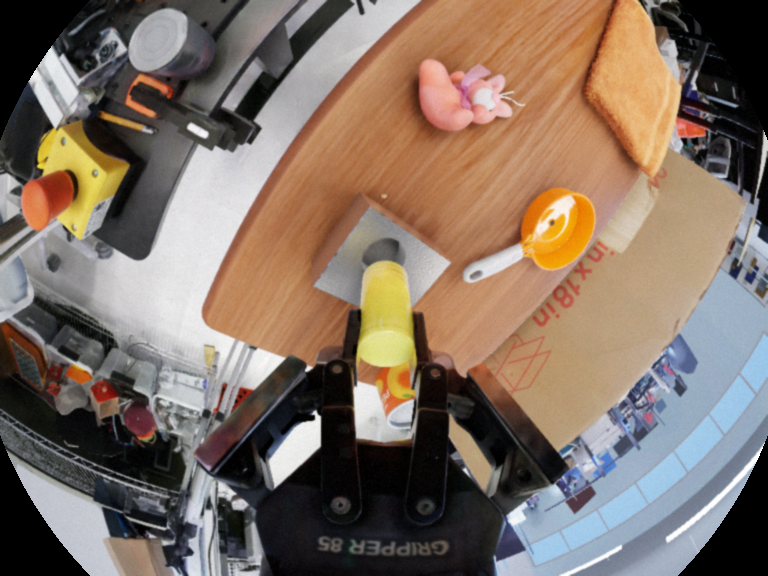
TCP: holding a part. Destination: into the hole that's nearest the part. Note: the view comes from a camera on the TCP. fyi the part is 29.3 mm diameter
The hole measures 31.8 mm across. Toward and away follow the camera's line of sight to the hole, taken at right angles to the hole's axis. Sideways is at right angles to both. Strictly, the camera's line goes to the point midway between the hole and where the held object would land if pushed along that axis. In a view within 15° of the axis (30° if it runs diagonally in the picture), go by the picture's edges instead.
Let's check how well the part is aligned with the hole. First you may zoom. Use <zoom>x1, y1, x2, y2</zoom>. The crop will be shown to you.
<zoom>330, 220, 490, 380</zoom>
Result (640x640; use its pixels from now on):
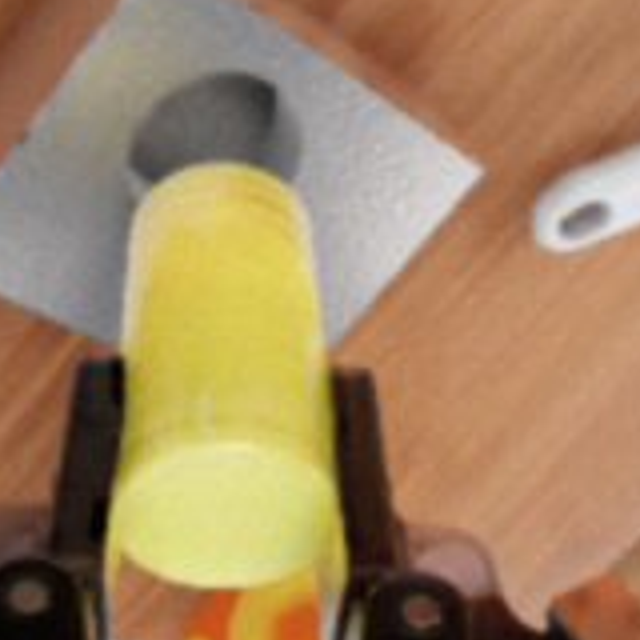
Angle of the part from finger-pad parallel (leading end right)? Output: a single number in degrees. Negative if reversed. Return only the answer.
-1
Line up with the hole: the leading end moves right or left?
right
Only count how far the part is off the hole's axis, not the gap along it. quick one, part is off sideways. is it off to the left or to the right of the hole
to the left
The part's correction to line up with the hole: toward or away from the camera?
Toward
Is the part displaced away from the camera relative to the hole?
Yes
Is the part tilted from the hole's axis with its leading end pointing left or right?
right
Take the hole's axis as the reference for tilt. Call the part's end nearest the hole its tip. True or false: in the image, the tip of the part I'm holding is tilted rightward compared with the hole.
True
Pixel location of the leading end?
[220, 235]
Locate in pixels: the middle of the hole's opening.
[217, 155]
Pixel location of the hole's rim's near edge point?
[180, 83]
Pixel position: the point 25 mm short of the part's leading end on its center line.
[222, 337]
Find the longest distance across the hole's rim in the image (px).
182
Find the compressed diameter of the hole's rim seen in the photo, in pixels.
153
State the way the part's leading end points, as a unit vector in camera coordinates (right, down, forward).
[0.00, -0.62, 0.78]
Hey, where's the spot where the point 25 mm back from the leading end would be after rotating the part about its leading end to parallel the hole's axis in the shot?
[265, 325]
